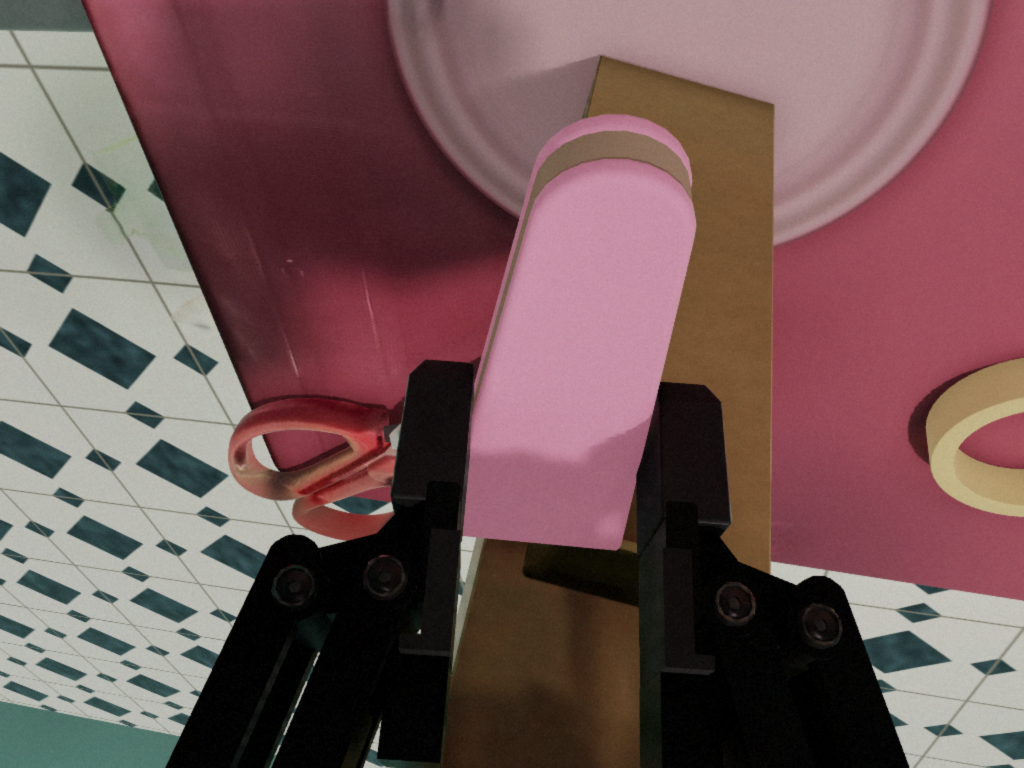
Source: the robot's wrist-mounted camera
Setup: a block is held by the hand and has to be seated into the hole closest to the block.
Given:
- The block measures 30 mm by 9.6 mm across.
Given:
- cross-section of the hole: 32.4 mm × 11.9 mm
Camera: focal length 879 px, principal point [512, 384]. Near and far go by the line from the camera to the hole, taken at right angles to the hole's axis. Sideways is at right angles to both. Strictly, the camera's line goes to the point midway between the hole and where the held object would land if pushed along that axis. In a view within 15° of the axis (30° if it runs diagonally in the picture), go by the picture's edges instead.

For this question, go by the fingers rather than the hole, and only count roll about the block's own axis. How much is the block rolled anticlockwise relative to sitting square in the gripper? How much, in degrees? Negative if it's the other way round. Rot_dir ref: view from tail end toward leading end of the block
-1
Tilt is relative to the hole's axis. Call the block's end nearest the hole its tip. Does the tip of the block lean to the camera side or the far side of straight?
It leans to the far side, by 4°.
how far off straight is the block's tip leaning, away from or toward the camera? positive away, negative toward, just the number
+4°
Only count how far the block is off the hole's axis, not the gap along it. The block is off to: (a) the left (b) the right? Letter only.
a
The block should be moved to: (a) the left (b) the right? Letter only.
b
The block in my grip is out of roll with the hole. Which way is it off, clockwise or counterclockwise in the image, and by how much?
Counterclockwise, by 8°.
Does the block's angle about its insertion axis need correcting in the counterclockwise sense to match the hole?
No.
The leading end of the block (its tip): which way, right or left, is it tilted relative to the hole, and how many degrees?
Right, 3°
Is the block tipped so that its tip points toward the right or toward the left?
Its tip points toward the right.
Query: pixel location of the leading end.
[531, 518]
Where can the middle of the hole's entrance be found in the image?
[617, 568]
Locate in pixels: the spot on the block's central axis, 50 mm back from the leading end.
[581, 339]
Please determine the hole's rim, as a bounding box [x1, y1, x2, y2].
[521, 515, 708, 624]
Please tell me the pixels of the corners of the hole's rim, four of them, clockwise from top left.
[533, 515], [708, 562], [704, 624], [521, 575]
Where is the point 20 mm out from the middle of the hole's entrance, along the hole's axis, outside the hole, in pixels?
[652, 513]
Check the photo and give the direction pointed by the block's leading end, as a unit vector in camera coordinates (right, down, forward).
[-0.11, 0.57, 0.81]
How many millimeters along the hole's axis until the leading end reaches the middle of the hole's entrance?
4.9 mm
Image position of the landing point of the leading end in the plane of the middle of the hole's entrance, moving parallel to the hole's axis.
[526, 532]
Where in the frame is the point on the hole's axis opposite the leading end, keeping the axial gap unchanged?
[625, 556]
